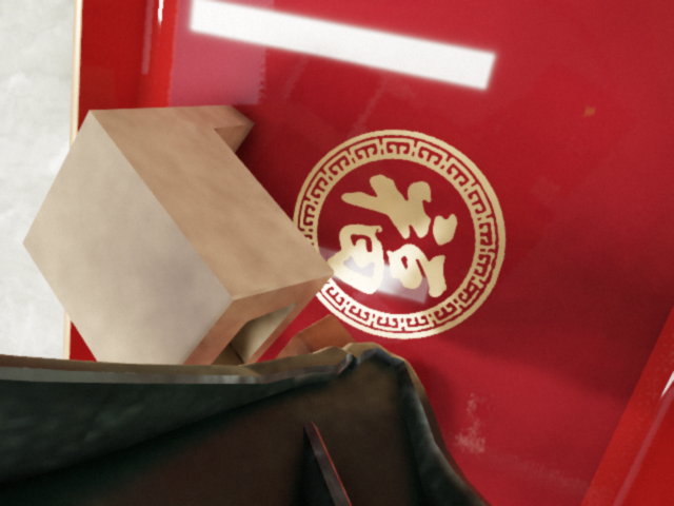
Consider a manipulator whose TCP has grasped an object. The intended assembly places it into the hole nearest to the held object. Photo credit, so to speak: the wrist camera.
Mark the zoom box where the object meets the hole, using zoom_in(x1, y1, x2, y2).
zoom_in(160, 220, 410, 470)
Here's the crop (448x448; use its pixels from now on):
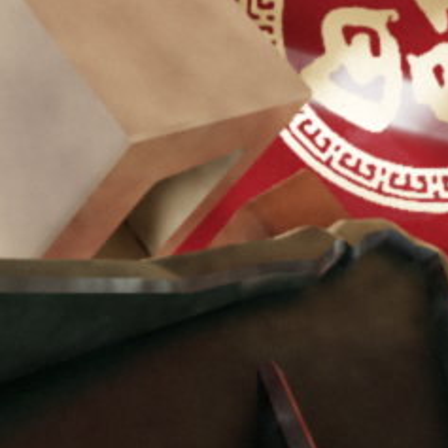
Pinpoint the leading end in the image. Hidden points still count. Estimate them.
(234, 223)
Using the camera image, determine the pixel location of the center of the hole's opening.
(156, 219)
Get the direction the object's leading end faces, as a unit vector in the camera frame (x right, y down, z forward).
[-0.62, -0.70, 0.35]
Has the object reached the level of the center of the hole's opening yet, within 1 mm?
No
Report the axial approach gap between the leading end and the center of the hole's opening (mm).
4.0 mm
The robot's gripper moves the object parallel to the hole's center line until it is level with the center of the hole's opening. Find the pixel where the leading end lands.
(214, 197)
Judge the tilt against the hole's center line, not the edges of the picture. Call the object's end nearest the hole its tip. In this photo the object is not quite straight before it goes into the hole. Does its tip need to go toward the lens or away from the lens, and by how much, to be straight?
Toward the lens, 4°
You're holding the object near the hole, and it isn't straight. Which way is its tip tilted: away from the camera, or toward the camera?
away
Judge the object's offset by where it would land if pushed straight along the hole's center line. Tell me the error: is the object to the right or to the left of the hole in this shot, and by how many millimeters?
To the right, 6.7 millimeters
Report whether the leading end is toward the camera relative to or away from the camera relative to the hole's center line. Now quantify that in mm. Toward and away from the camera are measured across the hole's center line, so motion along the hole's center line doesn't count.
Away, 8.3 mm
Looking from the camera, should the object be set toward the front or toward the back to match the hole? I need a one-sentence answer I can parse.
It should be set toward the front.
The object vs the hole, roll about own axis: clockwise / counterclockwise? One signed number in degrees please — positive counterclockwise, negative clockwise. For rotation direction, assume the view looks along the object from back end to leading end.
0
